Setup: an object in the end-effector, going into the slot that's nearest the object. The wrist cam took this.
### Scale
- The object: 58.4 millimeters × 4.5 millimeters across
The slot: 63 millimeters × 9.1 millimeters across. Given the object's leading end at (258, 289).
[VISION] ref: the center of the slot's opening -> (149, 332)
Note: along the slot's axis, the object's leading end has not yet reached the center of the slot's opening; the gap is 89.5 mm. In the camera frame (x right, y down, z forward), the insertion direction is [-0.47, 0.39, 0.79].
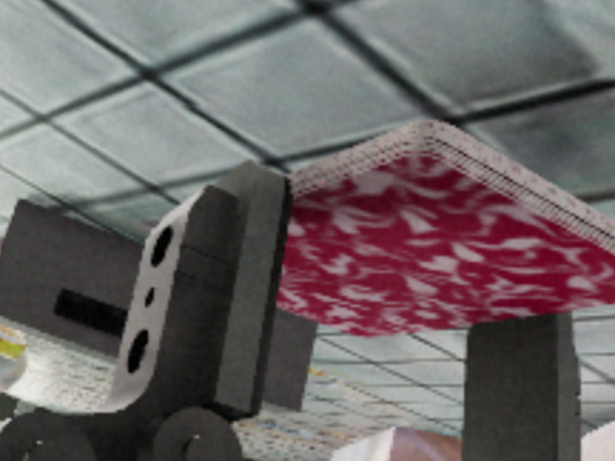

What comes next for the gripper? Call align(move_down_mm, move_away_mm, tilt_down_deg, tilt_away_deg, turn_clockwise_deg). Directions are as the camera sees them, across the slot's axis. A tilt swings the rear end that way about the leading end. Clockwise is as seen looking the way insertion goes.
align(-2.8, -2.2, -8, -6, 0)
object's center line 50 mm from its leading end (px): (403, 258)
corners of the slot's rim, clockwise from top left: (61, 286), (242, 348), (236, 374), (52, 313)
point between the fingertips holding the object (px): (394, 273)
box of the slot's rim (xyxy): [52, 286, 242, 374]
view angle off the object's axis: 30°
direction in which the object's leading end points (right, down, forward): [-0.60, 0.30, 0.74]
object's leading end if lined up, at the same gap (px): (244, 282)
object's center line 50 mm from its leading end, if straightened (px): (364, 235)
